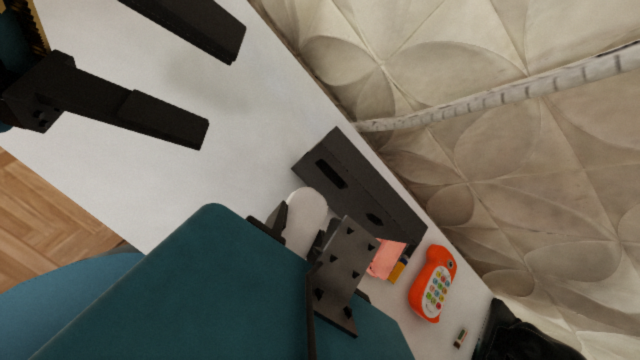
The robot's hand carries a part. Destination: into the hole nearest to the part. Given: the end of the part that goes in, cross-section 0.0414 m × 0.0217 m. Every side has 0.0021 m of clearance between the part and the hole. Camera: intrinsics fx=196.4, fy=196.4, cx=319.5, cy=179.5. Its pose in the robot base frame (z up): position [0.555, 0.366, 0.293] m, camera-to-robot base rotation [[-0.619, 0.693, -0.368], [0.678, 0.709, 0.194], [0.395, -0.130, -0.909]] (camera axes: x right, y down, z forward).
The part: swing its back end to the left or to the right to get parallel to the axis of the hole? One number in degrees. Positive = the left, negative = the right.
11

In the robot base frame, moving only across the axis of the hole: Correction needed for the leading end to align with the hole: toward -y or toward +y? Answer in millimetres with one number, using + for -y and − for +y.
0

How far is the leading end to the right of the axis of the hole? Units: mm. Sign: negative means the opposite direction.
0

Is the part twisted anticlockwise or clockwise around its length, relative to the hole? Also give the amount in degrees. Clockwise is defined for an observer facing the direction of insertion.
clockwise, 2°

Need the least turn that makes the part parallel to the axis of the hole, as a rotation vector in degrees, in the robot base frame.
[0, 13, -8]

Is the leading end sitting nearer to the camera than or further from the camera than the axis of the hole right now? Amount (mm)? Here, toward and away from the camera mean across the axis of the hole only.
Unclear from this view: somewhere between 8 mm nearer and 4 mm further. A closer look or another angle would help.

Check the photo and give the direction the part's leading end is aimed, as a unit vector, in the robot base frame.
[-0.97, -0.14, -0.22]

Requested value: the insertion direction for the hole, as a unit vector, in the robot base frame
[-1.00, 0.00, 0.00]

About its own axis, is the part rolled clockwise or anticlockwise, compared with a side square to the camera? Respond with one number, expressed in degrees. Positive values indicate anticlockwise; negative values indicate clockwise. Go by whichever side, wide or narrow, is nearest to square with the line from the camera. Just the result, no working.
-18

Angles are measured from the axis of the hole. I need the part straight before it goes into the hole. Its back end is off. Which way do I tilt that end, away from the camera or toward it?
Away from the camera.

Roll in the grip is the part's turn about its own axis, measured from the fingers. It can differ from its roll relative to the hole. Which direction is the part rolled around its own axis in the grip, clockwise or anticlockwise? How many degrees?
anticlockwise, 1°
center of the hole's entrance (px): [331, 174]
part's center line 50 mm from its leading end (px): [292, 234]
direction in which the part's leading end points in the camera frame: [0.42, -0.74, 0.53]
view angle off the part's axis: 62°
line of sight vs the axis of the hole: 65°
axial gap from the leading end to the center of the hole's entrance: 31 mm
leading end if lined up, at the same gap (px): [314, 193]
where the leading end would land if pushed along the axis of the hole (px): [331, 174]
